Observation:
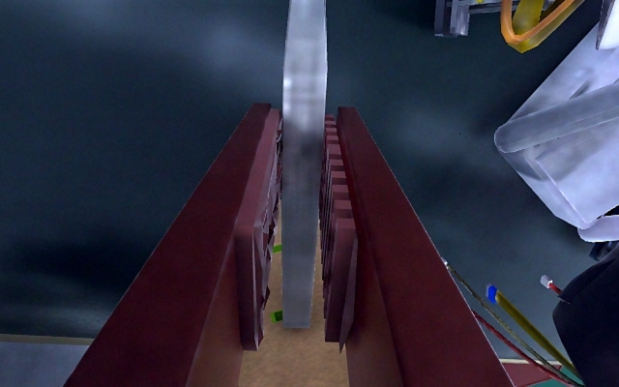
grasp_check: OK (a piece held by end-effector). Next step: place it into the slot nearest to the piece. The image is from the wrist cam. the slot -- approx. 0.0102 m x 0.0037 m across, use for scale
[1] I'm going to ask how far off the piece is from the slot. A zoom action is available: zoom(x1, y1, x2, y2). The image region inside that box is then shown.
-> zoom(210, 217, 380, 387)
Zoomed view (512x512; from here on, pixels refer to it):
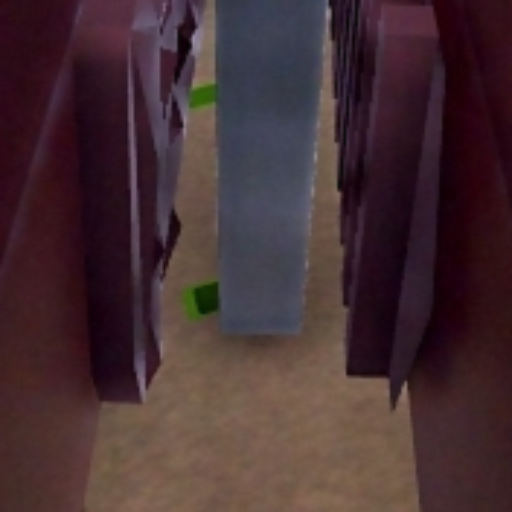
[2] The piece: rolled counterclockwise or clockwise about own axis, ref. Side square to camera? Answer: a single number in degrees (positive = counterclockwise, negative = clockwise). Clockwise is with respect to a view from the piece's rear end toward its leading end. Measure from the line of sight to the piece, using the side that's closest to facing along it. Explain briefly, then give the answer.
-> Across its leading end, its midline runs from (218, 325) to (301, 326)
Square to the camera, that would run from (219, 324) to (301, 327)
So it's rolled about 2° counterclockwise
Answer: 2
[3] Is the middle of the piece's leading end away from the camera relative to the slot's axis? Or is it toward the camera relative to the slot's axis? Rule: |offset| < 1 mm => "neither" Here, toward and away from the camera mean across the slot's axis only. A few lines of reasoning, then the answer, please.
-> Leading end at (260, 325), slot at (241, 288)
Gap along the axis ≈ 1.5 mm
Pushed straight in, it lands at (261, 335)
Its miss has a component of 49.6 px toward the camera
Scale that way ≈ 7.68 px/mm
Offset = 49.6 / 7.68 = 6.5 mm
Answer: toward
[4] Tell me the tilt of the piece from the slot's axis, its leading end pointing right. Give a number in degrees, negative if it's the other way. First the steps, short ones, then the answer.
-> Leading end at (260, 325)
30 mm back along its center line: (270, 100)
If it were straight, that would be at (220, 97)
The difference has a component of 48.6 px right
At about 11.48 px/mm, that's 48.6 / 11.48 = 4.2 mm
Its rear end leans asin(4.2 / 30) = 8° that way, so its leading end points left
Answer: -8
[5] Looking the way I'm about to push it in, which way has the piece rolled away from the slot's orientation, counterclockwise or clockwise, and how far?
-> Clockwise, 15°.
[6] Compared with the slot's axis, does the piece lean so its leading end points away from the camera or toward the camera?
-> away
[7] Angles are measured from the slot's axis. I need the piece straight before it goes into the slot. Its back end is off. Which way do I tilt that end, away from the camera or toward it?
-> Away from the camera.
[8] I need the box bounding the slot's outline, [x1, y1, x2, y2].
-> [192, 263, 291, 315]
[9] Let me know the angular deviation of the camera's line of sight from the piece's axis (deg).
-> 38°
